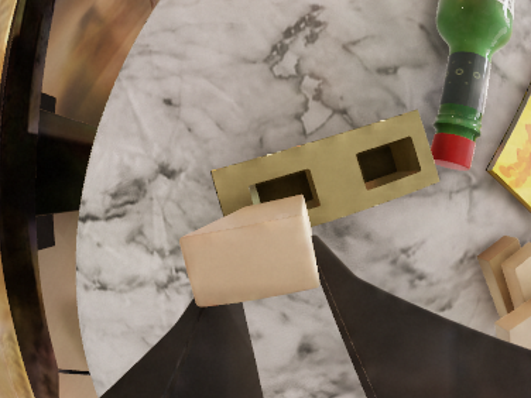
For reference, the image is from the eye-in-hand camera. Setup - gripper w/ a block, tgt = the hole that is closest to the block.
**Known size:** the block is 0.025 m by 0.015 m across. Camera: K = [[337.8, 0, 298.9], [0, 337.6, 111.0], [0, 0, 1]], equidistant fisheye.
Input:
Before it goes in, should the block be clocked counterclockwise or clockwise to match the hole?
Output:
counterclockwise

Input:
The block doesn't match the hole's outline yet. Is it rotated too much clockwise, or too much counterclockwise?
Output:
It's rotated too much clockwise.

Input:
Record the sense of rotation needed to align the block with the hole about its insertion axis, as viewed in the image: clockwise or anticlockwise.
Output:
anticlockwise

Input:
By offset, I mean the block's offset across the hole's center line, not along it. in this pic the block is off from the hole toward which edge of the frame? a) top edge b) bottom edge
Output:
b

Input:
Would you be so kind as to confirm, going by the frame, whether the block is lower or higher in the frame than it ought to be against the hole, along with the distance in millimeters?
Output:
Lower, 9.0 mm

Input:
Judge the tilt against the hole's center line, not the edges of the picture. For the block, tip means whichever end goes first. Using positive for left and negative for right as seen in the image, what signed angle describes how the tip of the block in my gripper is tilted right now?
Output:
-3°

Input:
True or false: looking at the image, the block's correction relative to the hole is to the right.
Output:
True

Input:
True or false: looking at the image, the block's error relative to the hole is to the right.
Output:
False

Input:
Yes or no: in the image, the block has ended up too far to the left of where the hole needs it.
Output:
Yes

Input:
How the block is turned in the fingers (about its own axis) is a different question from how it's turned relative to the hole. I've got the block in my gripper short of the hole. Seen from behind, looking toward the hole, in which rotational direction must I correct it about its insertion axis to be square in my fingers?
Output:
Counter-clockwise
